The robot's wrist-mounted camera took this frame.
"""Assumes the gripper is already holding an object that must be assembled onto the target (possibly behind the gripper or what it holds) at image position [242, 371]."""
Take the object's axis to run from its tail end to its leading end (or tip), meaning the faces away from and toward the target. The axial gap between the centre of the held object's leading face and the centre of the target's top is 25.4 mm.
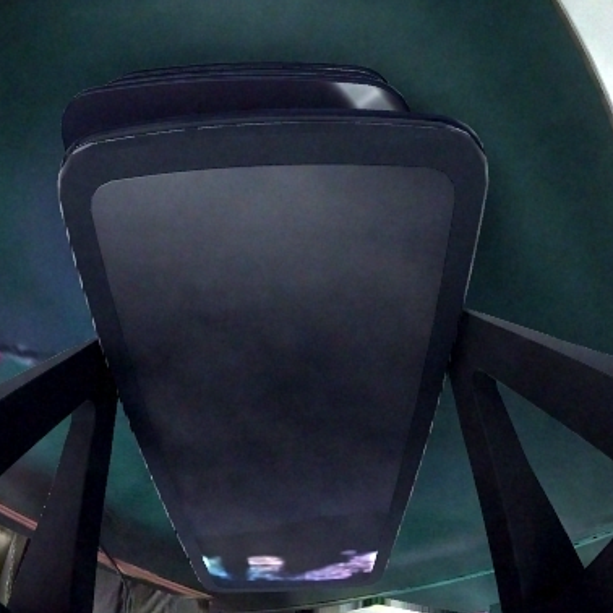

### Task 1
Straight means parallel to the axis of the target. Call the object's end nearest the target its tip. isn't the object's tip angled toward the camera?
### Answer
no
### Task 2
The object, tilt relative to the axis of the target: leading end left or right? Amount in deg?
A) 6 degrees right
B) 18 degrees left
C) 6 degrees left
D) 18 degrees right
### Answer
C
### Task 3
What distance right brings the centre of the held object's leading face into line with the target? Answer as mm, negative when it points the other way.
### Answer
-15
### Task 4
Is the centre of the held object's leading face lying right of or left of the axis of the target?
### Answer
Right
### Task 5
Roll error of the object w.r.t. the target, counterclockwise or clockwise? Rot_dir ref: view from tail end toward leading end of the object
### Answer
Counterclockwise
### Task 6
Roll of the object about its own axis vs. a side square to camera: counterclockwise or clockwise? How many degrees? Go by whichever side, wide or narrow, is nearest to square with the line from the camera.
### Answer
1 degree counterclockwise
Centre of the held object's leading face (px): (284, 450)
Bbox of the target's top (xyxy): [49, 84, 421, 503]
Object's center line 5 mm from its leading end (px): (284, 464)
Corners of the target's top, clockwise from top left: (49, 96), (421, 84), (342, 503), (176, 488)
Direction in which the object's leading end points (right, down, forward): [-0.06, -0.68, 0.73]
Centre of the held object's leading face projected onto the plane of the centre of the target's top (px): (292, 379)
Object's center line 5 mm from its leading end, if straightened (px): (282, 466)
